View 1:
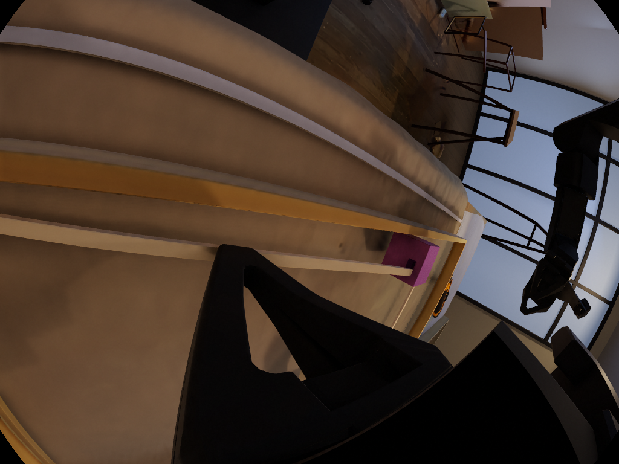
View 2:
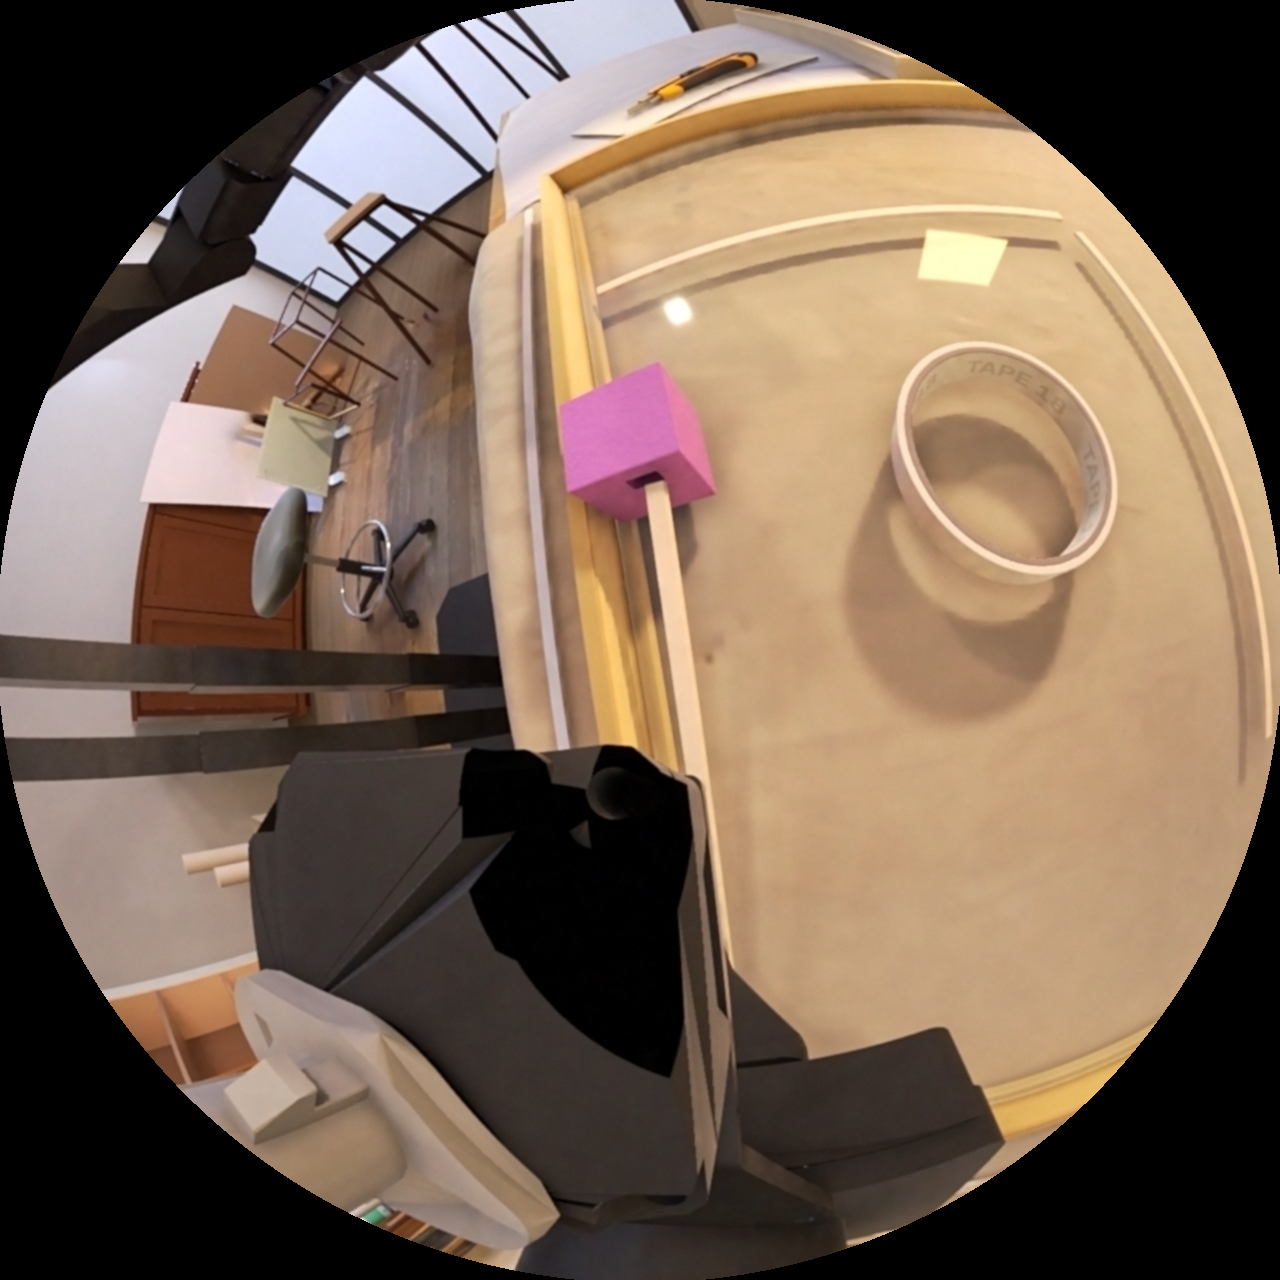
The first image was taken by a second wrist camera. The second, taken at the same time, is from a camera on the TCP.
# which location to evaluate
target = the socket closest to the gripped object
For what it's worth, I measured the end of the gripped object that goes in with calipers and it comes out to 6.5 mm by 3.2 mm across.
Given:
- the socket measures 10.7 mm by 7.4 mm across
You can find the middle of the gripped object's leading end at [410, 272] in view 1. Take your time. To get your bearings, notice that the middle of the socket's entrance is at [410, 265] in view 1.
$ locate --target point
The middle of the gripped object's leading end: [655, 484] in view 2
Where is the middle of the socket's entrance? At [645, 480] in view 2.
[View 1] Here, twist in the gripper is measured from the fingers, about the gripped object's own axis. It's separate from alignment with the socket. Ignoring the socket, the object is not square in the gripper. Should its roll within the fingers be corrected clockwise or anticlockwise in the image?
Clockwise

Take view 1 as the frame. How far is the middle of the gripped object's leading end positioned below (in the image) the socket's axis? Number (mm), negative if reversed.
+5.5

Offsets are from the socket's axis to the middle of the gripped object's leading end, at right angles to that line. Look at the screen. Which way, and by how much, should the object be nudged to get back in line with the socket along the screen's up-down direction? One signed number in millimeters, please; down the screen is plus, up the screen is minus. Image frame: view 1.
-5.5 mm

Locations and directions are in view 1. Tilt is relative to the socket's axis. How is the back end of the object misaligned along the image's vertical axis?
Tilted up

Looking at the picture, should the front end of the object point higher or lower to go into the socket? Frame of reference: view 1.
higher

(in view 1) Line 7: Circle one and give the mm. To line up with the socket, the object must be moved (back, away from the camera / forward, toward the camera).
Back, away from the camera, 0.7 mm

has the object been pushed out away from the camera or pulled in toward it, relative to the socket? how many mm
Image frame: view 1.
pulled in toward the camera, 0.7 mm

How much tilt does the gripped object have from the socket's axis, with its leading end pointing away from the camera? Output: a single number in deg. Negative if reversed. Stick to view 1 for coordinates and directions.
-4

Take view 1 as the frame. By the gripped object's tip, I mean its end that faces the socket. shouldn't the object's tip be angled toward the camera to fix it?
no
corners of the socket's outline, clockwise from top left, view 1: [409, 257], [416, 261], [411, 273], [404, 269]
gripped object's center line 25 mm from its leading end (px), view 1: [395, 271]
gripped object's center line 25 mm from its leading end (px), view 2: [670, 566]
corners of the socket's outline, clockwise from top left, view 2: [624, 481], [656, 470], [666, 479], [635, 489]
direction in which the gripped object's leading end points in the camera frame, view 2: [-0.17, -0.99, 0.01]
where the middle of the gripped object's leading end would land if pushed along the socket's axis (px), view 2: [653, 471]
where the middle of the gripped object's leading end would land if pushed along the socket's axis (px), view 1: [411, 271]

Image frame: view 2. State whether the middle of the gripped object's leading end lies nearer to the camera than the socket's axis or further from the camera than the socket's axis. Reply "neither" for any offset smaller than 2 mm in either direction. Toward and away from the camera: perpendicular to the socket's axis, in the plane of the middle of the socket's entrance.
nearer
